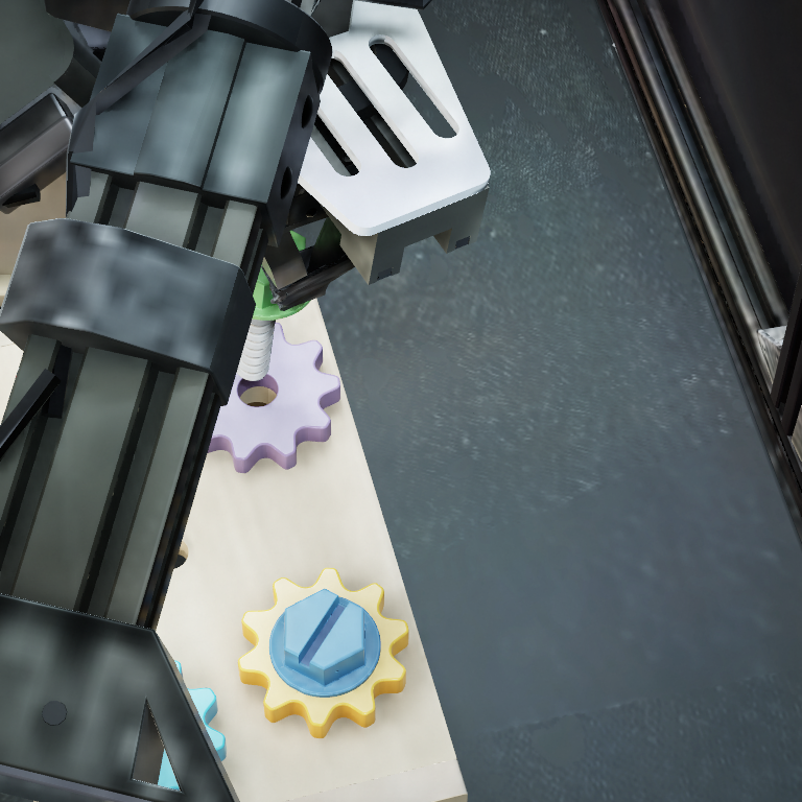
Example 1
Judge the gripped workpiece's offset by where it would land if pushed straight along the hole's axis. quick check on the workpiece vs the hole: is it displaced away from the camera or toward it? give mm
away from the camera, 4 mm

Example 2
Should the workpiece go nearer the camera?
Yes

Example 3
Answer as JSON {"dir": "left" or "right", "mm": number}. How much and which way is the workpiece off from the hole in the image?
{"dir": "left", "mm": 2}

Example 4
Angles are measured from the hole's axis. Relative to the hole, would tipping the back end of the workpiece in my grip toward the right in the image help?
No

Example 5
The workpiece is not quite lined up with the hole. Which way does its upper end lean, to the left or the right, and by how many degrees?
To the right, 7°

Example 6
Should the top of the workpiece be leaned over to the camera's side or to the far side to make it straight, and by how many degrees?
To the camera's side, 4 degrees.

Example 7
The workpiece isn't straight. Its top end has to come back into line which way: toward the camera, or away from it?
toward
